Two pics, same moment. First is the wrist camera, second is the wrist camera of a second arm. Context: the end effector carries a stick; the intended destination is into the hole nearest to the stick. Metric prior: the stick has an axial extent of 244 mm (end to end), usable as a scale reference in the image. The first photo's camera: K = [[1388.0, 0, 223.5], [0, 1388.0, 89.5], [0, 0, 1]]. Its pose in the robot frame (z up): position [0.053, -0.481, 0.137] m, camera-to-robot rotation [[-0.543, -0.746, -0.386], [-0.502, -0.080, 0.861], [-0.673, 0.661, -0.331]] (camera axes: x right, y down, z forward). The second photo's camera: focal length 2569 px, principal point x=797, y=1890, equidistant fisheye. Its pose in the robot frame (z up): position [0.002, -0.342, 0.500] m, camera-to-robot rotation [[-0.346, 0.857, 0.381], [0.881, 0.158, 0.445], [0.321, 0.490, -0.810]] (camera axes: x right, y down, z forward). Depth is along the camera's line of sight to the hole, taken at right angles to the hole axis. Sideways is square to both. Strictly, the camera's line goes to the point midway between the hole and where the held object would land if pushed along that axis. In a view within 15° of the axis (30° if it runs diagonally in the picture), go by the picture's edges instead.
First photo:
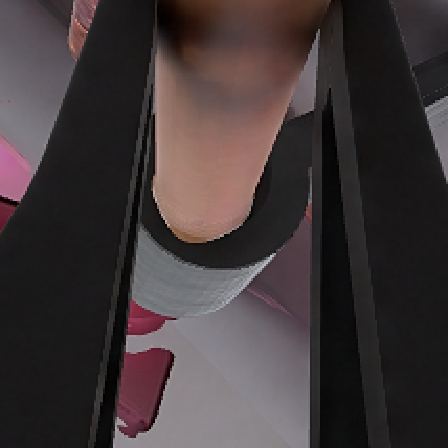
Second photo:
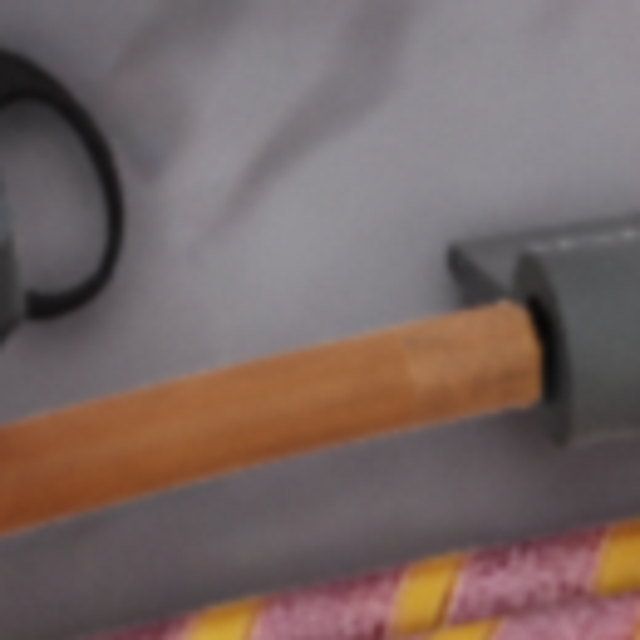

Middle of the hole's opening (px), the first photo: x=219, y=178
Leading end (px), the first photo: x=203, y=191
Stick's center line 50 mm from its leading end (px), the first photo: x=214, y=134
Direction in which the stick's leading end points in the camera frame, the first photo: [-0.05, 0.24, 0.97]
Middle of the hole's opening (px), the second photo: x=541, y=349
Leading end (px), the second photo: x=524, y=351
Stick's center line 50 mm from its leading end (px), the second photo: x=233, y=418
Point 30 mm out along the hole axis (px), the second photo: x=365, y=382
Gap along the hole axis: 4 mm
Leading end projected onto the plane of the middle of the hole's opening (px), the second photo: x=549, y=347
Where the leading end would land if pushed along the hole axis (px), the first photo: x=200, y=197
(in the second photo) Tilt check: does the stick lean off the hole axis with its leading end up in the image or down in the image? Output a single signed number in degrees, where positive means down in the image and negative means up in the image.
-2
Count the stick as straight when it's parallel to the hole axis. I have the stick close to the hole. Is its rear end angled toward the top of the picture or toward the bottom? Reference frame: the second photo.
Bottom
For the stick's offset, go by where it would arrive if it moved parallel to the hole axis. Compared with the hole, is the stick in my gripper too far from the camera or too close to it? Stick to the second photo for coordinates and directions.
It's too close to the camera.
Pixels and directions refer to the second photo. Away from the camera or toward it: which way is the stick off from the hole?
toward
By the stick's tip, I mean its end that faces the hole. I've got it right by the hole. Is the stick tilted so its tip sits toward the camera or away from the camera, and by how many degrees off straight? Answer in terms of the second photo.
Tip away from the camera, 7°
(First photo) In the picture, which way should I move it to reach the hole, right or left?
right
